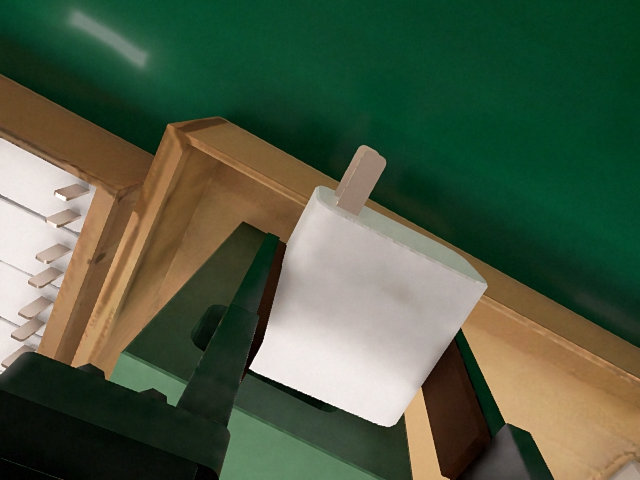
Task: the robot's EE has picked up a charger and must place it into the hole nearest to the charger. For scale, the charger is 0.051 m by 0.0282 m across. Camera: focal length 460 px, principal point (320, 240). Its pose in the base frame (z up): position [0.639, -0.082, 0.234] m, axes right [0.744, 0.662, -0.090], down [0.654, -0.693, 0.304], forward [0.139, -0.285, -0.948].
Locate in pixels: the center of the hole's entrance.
(271, 354)
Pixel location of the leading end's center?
(317, 371)
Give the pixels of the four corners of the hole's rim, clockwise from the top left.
(214, 299), (343, 364), (339, 419), (183, 341)
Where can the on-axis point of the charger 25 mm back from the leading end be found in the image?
(357, 304)
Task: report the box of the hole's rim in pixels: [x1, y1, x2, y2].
[183, 299, 343, 419]
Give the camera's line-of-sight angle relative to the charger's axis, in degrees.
61
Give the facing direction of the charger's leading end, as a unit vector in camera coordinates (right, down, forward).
[-0.46, 0.85, 0.26]
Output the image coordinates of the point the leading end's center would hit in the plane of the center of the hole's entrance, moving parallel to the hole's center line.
(304, 392)
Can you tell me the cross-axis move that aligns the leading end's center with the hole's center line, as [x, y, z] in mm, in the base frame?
[-13.3, -3.3, -10.4]
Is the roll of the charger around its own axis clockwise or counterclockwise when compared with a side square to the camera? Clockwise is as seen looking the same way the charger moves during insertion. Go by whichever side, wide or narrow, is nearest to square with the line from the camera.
counterclockwise
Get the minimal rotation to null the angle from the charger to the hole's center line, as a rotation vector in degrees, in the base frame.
[3, 1, -1]
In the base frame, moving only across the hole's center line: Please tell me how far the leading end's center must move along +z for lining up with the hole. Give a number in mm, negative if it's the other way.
-10.4
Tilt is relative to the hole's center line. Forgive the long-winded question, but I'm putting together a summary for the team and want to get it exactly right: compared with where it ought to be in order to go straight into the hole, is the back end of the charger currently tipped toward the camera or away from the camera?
Away
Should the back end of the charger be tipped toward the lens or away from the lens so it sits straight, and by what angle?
Toward the lens, 3°
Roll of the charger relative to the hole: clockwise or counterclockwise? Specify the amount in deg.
5° counterclockwise
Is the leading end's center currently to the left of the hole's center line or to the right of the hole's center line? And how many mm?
15.2 mm right
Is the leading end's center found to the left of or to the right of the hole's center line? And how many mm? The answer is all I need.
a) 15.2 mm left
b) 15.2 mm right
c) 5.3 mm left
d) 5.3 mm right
b
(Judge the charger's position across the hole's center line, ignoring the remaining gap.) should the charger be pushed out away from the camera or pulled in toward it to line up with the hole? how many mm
pushed out away from the camera, 8.1 mm
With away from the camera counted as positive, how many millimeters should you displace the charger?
8.1 mm
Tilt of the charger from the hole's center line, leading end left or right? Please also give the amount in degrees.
1° right
